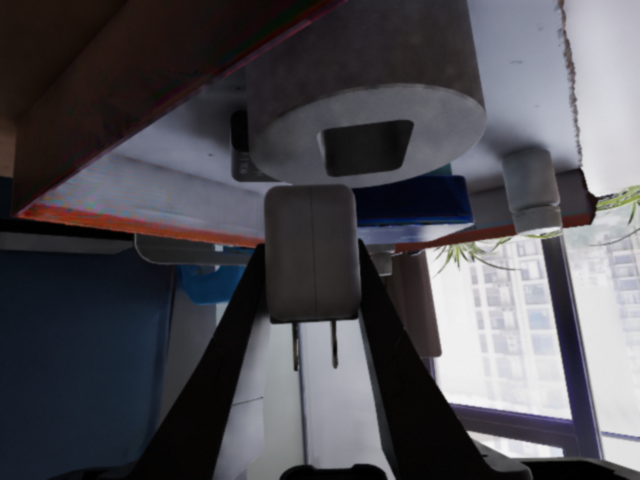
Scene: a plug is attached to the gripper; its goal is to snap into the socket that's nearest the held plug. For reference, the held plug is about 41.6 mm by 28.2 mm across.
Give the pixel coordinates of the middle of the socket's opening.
(364, 153)
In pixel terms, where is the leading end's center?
(307, 195)
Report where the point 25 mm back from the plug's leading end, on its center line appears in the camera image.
(310, 266)
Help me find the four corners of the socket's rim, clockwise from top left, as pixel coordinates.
(314, 130), (416, 117), (400, 169), (327, 178)
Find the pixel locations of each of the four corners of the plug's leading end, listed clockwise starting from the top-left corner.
(266, 182), (350, 180), (337, 205), (274, 207)
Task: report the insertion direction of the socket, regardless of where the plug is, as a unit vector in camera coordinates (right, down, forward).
[-0.08, -0.98, 0.18]
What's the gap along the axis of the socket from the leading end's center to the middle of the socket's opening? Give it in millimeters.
15 mm
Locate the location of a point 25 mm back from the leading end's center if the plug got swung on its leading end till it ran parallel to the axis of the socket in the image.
(312, 266)
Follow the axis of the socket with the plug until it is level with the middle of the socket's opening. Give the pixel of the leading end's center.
(304, 156)
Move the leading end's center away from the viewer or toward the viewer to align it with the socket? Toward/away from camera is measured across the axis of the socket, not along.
away
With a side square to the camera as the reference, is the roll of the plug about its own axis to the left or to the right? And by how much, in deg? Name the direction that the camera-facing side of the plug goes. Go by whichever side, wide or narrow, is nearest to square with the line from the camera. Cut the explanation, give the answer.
2.3° right
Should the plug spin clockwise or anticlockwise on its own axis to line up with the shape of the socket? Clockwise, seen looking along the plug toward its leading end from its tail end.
anticlockwise
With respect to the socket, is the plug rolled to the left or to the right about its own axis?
right
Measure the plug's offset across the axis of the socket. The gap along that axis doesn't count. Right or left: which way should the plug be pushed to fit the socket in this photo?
It should be pushed to the right.
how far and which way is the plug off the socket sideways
22 mm left
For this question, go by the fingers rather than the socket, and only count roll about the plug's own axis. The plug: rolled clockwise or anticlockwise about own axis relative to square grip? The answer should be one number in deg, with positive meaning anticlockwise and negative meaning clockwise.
-7.2
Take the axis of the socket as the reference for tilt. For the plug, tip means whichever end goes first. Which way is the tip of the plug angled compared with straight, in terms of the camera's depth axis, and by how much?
Toward the camera, 2.9°
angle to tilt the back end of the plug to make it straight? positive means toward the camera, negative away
+2.9°
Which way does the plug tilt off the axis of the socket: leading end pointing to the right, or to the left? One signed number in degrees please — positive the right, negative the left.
1.8
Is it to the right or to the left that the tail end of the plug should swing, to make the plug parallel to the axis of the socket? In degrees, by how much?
1.8° right
